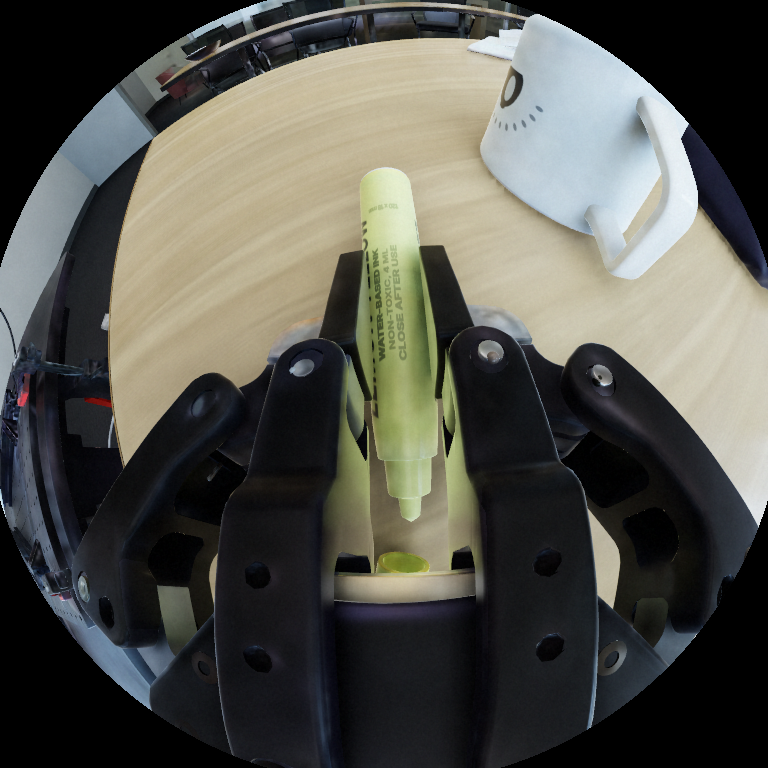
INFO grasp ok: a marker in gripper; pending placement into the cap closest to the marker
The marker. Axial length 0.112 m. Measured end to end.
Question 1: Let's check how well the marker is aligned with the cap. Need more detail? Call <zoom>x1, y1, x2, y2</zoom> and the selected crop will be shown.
<zoom>310, 350, 570, 610</zoom>
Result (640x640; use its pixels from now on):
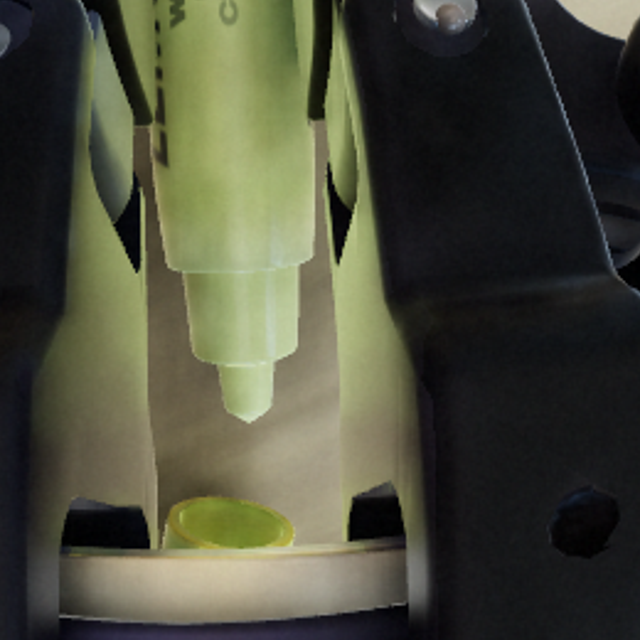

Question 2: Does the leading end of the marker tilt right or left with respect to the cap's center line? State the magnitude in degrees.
right, 12 degrees

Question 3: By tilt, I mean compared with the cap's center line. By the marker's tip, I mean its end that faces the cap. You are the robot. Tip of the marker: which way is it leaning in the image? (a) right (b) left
a

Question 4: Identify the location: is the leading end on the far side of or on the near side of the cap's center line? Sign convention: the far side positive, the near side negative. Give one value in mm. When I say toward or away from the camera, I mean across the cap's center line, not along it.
-3.3

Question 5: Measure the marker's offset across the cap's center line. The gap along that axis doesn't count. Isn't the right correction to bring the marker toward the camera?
No

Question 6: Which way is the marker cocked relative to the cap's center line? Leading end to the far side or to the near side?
far side

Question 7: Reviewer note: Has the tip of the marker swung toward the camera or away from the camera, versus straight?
The tip has swung 4° away from the camera.
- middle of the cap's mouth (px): (231, 522)
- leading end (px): (249, 422)
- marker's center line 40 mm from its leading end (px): (227, 70)
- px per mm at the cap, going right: 8.2
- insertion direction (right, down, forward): [-0.14, 0.98, -0.15]
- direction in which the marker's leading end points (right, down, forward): [0.07, 0.99, -0.11]
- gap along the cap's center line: 15.0 mm
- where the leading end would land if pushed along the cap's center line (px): (227, 534)
